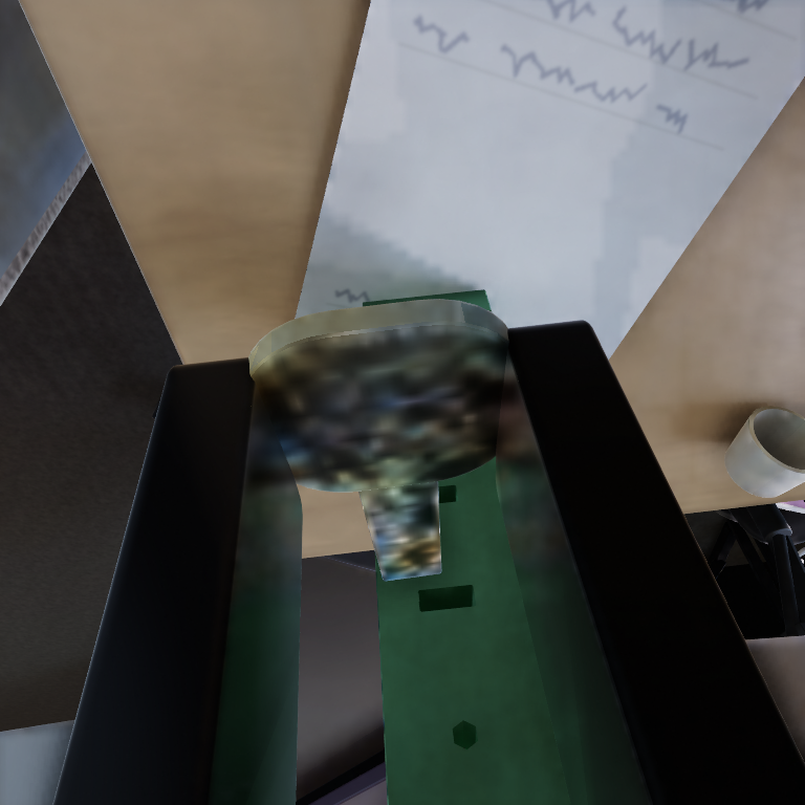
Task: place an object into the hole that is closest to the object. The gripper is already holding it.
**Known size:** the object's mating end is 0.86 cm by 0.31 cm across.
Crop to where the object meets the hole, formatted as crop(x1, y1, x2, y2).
crop(270, 360, 630, 720)
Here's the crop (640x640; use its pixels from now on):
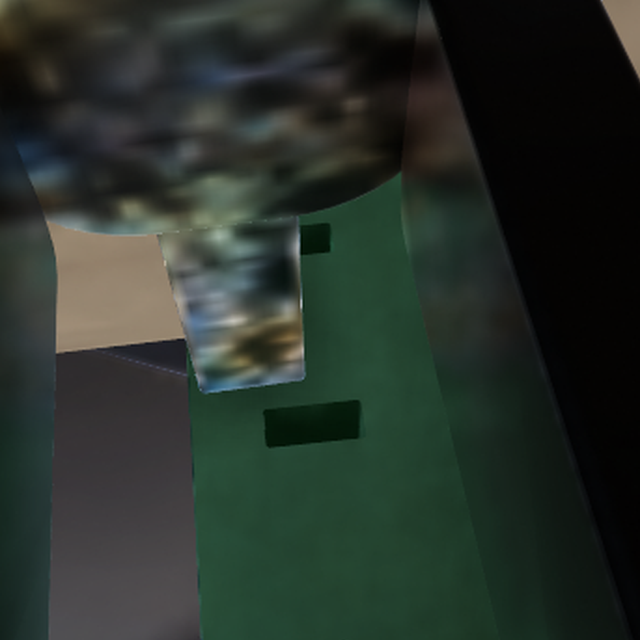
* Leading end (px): (250,368)
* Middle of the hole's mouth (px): (313,423)
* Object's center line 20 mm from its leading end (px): (236,265)
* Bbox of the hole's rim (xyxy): [262, 399, 366, 448]
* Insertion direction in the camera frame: [0.07, 0.70, 0.71]
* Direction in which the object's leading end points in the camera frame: [0.06, 0.56, 0.83]
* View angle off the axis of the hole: 28°
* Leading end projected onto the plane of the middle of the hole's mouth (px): (262,466)
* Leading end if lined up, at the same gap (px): (308,323)
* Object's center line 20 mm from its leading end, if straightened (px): (231,217)

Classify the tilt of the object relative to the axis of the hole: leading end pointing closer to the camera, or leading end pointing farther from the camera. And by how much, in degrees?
11° farther

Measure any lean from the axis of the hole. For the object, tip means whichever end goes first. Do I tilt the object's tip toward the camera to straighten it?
Yes.

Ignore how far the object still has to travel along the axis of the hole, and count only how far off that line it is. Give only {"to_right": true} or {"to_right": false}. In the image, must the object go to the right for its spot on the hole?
{"to_right": true}

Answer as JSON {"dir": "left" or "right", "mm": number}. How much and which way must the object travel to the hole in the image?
{"dir": "right", "mm": 5.1}

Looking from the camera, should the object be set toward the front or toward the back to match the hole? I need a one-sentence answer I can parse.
It should be set toward the back.

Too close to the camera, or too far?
Too close.

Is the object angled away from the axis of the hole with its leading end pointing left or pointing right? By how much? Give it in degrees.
0°
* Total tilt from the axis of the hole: 11°
